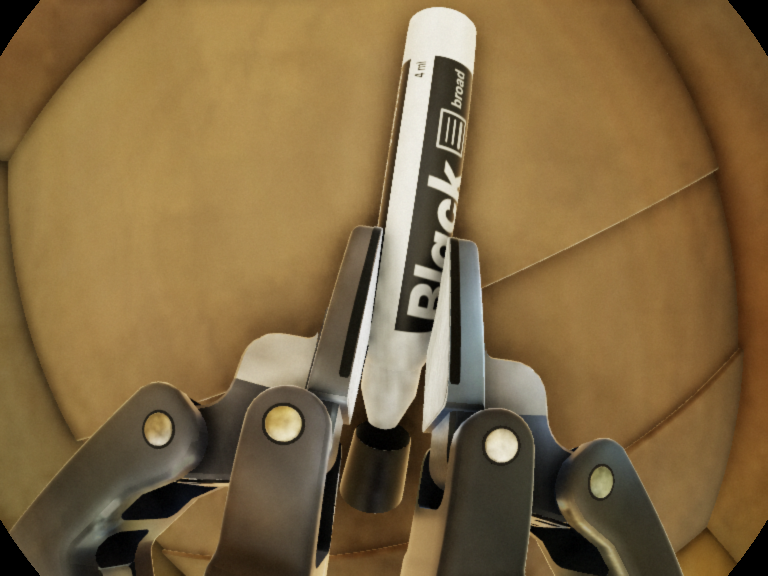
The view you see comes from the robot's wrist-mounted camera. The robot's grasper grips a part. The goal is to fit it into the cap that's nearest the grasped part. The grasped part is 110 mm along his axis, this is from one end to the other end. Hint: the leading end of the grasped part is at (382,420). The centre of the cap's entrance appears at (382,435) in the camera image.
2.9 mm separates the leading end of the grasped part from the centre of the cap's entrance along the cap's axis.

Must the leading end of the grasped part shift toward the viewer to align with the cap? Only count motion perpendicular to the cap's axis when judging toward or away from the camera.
Yes
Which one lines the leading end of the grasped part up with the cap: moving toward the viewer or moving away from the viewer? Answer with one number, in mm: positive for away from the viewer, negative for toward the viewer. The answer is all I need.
-2.6
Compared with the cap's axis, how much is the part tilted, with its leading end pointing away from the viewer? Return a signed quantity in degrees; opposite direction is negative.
1
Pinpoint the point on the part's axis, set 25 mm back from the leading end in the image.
(398,335)
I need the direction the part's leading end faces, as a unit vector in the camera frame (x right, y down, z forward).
[-0.15, 0.98, 0.15]
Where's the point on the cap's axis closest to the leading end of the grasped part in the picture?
(384,426)
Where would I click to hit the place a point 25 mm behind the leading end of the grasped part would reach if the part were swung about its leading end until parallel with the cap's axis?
(399,334)
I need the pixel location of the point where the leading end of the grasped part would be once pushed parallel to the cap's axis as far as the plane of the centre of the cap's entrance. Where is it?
(381,429)
